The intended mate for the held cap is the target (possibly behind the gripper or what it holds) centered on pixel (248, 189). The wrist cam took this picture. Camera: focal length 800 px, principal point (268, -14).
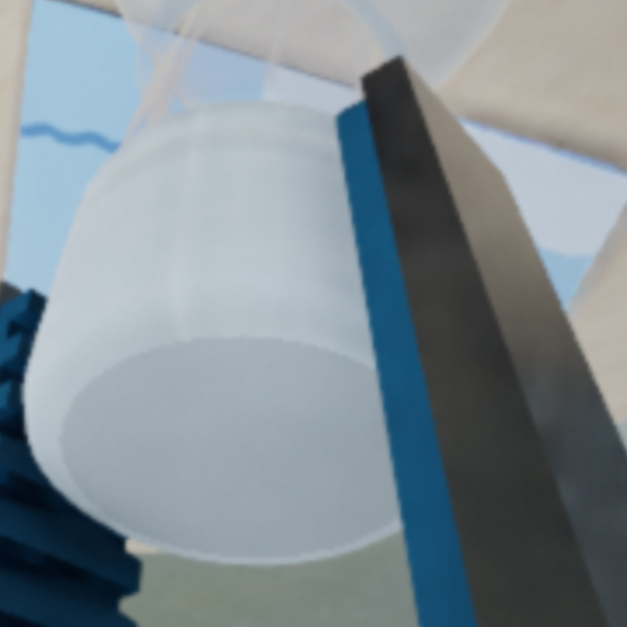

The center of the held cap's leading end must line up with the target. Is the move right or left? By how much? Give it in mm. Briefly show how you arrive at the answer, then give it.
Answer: Leading end at (258, 227), target at (248, 189)
Gap along the axis ≈ 5.0 mm
Pushed straight on, it lands at (265, 190)
Its miss has a component of 17.5 px right
Scale that way ≈ 10.08 px/mm
Offset = 17.5 / 10.08 = 1.7 mm
Answer: 1.7 mm left
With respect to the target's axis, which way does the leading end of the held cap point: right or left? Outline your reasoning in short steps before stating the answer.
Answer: Leading end at (258, 227)
20 mm back along its center line: (247, 435)
If it were straight, that would be at (216, 429)
The difference has a component of 31.6 px right
At about 13.97 px/mm, that's 31.6 / 13.97 = 2.3 mm
Its back end leans asin(2.3 / 20) = 7° that way, so its leading end points left
Answer: left
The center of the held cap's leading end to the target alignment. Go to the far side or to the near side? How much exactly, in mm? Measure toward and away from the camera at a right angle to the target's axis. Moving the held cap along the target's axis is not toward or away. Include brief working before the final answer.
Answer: Leading end at (258, 227), target at (248, 189)
Gap along the axis ≈ 5.0 mm
Pushed straight on, it lands at (265, 190)
Its miss has a component of 3.1 px to the near side
Scale that way ≈ 7.62 px/mm
Offset = 3.1 / 7.62 = 0.4 mm
Answer: 0.4 mm to the far side
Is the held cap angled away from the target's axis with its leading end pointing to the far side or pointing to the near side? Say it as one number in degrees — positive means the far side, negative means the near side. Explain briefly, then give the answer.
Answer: Leading end at (258, 227)
20 mm back along its center line: (247, 435)
If it were straight, that would be at (216, 429)
The difference has a component of 0.1 px to the far side
At about 8.52 px/mm, that's 0.1 / 8.52 = 0.0 mm
Its back end leans asin(0.0 / 20) = 0° that way
Answer: 0
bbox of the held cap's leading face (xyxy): [89, 90, 428, 338]
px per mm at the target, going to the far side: 7.6
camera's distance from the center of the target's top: 8.2 cm
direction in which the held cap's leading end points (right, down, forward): [0.03, -0.48, 0.88]
